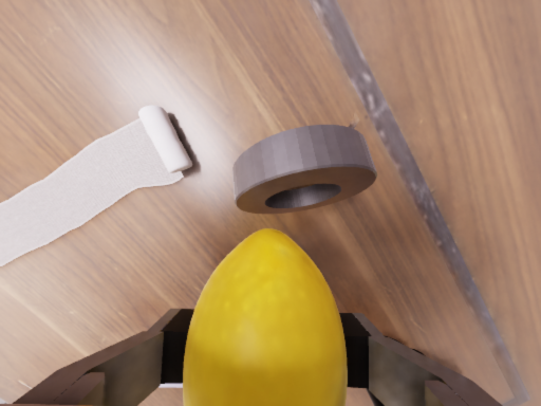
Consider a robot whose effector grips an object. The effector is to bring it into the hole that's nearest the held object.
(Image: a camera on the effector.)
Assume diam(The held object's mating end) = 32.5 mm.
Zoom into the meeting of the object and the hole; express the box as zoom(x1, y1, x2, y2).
zoom(150, 76, 480, 406)
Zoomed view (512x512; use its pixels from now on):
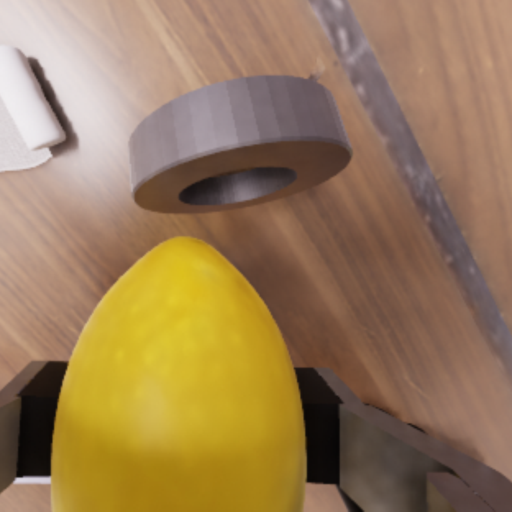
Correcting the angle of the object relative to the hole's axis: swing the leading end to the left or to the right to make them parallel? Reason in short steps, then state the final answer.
Leading end at [184, 236]
50 mm back along its center line: [181, 428]
If it were straight, that would be at [215, 461]
The difference has a component of 36.7 px to the left
At about 4.1 px/mm, that's 36.7 / 4.1 = 9.0 mm
Its tail end leans asin(9.0 / 50) = 10° that way, so its leading end points to the right
Final answer: Left
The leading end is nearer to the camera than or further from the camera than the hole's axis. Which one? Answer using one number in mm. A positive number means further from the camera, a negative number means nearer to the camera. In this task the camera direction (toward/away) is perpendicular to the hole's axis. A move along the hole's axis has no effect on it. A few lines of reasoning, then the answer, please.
Leading end at [184, 236], hole at [236, 189]
Gap along the axis ≈ 11.7 mm
Pushed straight in, it lands at [179, 195]
Its miss has a component of 4.1 px nearer to the camera
Scale that way ≈ 0.92 px/mm
Offset = 4.1 / 0.92 = 4.5 mm
Final answer: -4.5
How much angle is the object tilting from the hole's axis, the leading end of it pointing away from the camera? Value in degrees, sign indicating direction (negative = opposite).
-11
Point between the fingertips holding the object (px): [181, 385]
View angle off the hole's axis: 75°
